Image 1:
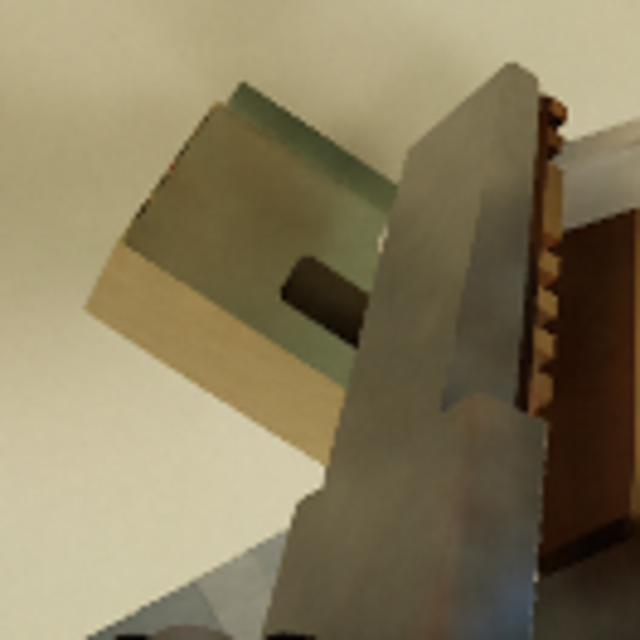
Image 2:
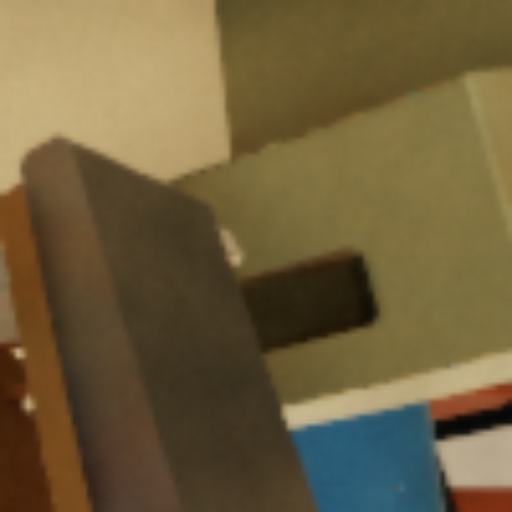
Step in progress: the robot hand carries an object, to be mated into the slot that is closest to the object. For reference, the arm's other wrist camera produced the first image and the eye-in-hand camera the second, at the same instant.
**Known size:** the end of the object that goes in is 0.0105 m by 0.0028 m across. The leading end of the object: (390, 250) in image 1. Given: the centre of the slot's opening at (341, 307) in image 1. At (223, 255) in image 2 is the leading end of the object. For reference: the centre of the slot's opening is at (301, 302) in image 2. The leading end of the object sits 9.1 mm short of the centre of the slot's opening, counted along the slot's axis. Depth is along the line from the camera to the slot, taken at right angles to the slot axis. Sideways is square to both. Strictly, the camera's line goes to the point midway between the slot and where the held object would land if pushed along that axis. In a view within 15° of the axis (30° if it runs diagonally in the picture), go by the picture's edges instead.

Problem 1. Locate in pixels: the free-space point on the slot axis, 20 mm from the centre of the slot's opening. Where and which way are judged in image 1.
(401, 254)
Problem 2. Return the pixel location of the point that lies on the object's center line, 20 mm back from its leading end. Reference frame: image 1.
(485, 216)
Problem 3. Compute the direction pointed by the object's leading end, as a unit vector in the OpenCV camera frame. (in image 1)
[-0.49, 0.22, 0.84]
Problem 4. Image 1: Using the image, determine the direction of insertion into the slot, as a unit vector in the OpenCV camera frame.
[-0.35, 0.36, 0.86]
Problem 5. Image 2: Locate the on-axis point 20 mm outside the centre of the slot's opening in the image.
(149, 335)
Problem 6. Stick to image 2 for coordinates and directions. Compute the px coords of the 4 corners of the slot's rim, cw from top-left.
(226, 282), (359, 243), (381, 322), (246, 357)
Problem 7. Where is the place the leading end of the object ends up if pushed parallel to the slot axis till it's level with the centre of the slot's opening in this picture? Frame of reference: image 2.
(289, 244)
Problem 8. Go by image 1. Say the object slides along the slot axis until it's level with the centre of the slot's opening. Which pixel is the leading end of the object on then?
(363, 274)
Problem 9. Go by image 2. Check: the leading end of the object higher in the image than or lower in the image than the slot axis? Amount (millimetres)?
5.2 mm higher
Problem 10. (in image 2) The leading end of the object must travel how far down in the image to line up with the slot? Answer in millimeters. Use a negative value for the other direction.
5.2
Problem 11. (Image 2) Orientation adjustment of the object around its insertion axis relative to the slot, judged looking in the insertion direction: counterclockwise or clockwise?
clockwise
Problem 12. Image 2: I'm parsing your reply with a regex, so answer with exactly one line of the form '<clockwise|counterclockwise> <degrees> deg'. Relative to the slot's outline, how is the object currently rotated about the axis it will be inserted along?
counterclockwise 18 deg
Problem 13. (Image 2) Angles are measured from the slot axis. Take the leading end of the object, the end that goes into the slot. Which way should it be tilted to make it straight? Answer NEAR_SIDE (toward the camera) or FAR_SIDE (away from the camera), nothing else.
NEAR_SIDE
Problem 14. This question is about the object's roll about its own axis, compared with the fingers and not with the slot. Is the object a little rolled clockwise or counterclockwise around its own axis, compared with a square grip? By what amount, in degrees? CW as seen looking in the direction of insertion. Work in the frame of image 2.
8° counterclockwise
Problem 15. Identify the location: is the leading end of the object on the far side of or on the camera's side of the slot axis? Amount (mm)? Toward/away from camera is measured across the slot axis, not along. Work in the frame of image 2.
0.0 mm
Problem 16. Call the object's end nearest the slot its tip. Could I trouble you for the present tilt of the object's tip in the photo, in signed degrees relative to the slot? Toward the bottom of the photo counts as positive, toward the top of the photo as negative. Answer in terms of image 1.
-7°
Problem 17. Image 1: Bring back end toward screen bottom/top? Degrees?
Toward screen top, 7°
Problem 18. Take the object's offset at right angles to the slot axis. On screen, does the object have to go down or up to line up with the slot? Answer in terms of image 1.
Down
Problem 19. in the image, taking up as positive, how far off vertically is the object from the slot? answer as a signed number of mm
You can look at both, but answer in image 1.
+4.4 mm
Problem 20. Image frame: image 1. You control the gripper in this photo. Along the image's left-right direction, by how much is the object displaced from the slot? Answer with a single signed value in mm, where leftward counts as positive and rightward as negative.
-2.7 mm
